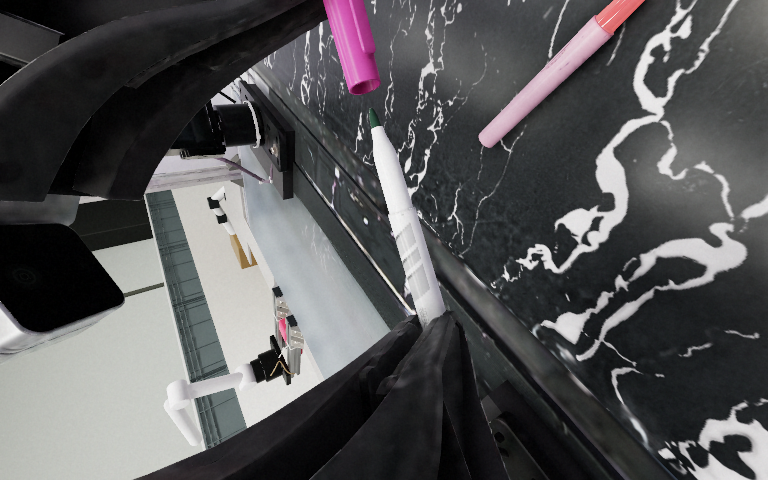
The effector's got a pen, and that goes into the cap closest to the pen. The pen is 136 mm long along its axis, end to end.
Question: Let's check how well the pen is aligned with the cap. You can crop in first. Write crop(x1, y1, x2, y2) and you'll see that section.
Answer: crop(290, 40, 450, 200)
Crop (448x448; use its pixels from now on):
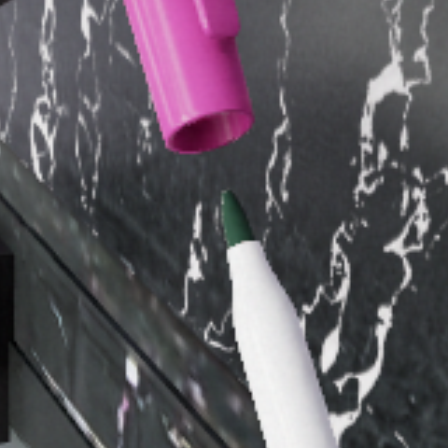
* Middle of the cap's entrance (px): [210, 132]
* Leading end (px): [226, 190]
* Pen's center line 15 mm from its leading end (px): [262, 312]
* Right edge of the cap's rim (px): [248, 120]
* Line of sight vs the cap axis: 69°
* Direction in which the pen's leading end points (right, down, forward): [-0.29, -0.95, -0.10]
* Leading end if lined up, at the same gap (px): [223, 181]
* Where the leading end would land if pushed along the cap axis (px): [213, 143]
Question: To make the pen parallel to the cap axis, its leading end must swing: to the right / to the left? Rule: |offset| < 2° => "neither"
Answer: neither
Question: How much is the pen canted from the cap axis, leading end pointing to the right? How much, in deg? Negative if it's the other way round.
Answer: -1
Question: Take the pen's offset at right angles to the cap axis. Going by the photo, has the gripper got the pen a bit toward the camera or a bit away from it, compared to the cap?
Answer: A bit away from the camera, 3 mm.
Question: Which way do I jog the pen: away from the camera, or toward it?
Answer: toward
